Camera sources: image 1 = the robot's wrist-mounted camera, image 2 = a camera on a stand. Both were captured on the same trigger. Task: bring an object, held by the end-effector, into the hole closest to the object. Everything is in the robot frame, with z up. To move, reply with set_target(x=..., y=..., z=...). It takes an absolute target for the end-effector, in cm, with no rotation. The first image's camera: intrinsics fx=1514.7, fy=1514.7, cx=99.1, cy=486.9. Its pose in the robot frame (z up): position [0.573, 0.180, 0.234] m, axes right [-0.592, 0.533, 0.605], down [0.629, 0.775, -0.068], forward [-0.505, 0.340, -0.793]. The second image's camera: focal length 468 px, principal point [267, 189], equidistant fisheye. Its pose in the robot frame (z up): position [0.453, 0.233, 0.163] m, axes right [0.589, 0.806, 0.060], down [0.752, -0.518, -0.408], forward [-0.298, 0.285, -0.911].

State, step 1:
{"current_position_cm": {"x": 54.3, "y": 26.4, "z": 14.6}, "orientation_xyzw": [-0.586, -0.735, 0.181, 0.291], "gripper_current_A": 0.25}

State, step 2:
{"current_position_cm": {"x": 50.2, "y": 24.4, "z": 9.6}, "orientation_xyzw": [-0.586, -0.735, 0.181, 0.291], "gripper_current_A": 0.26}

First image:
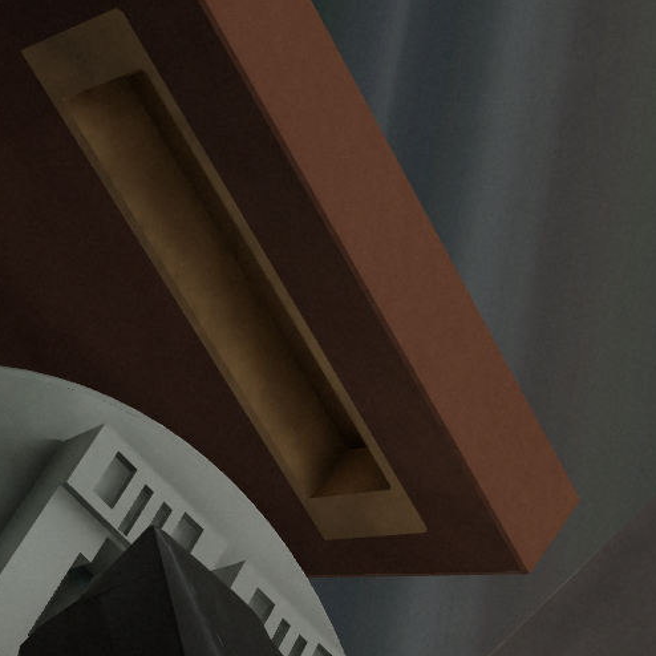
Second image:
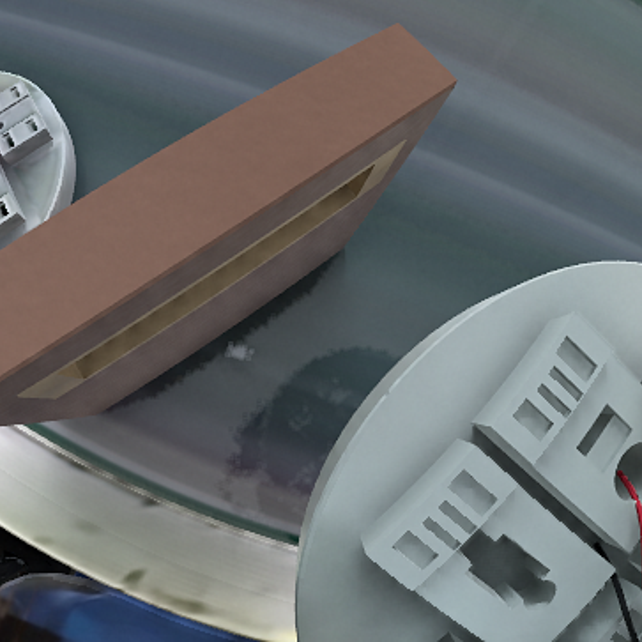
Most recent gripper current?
0.26 A
